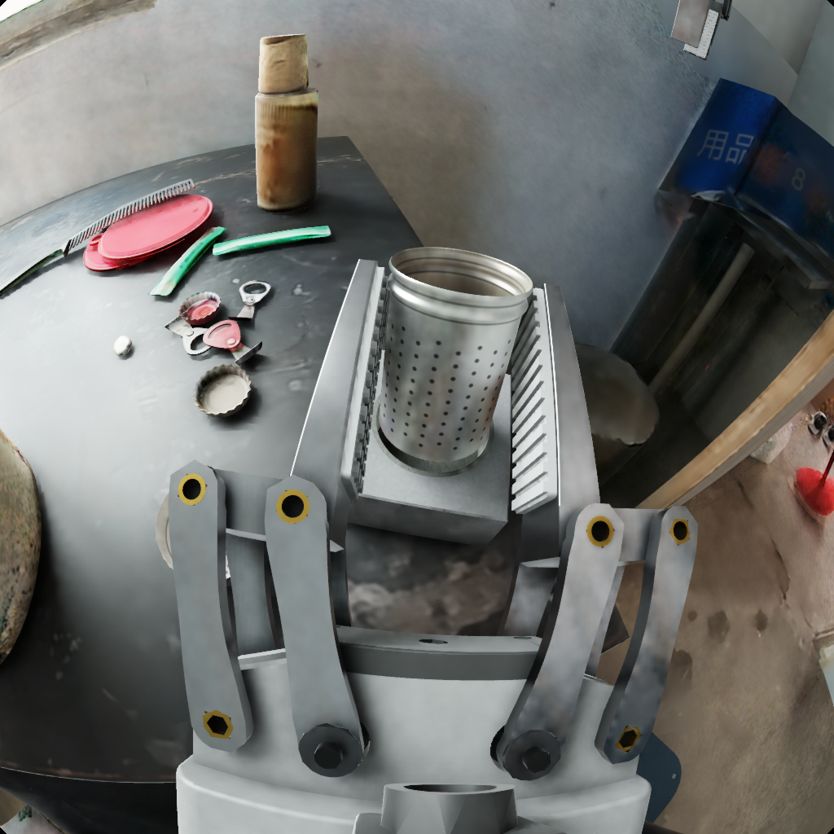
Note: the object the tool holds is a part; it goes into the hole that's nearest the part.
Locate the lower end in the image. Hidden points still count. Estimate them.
[433, 425]

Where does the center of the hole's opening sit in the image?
[433, 421]

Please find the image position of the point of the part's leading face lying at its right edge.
[485, 437]

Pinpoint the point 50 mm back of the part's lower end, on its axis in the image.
[460, 281]

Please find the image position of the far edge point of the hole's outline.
[444, 379]

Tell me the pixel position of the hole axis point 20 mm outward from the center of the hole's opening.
[443, 385]

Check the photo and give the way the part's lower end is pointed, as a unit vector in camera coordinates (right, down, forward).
[-0.12, 0.77, 0.63]

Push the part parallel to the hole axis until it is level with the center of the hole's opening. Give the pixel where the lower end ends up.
[429, 438]

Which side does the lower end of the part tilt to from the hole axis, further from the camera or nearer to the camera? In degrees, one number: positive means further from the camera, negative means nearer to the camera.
-15.3

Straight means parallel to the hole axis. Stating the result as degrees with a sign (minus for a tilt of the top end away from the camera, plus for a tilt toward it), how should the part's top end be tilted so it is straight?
+15.3°

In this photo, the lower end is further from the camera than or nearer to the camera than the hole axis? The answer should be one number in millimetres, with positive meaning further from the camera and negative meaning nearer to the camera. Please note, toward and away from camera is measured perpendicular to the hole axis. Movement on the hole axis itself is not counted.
-7.7

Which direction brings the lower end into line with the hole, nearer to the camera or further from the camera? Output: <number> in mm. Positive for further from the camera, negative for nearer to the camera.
7.7
